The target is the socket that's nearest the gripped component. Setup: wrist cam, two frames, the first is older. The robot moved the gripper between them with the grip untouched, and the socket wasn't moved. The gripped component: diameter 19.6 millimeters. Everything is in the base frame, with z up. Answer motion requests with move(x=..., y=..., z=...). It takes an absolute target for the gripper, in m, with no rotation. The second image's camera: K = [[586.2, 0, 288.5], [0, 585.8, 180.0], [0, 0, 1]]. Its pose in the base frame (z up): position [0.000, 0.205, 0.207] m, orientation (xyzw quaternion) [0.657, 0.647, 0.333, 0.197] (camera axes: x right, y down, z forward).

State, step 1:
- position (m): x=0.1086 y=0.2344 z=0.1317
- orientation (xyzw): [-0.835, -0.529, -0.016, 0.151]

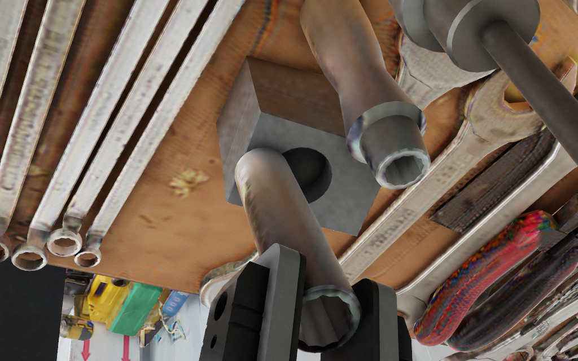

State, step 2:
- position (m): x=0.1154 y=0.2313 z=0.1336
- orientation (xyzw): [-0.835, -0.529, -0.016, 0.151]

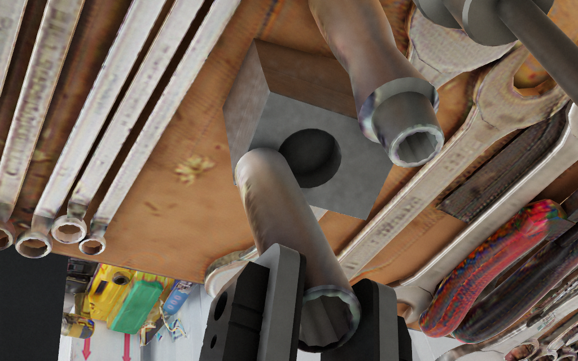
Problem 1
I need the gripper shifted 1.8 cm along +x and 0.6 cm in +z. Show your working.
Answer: Now at x=0.1154 y=0.2313 z=0.1336
Move by x=0.0180 y=0.0000 z=0.0060
x: 0.1154 + 0.0180 = 0.1334
y: 0.2313 + 0.0000 = 0.2313
z: 0.1336 + 0.0060 = 0.1396
Answer: move(x=0.1334, y=0.2313, z=0.1396)
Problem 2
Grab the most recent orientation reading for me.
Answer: [-0.835, -0.529, -0.016, 0.151]
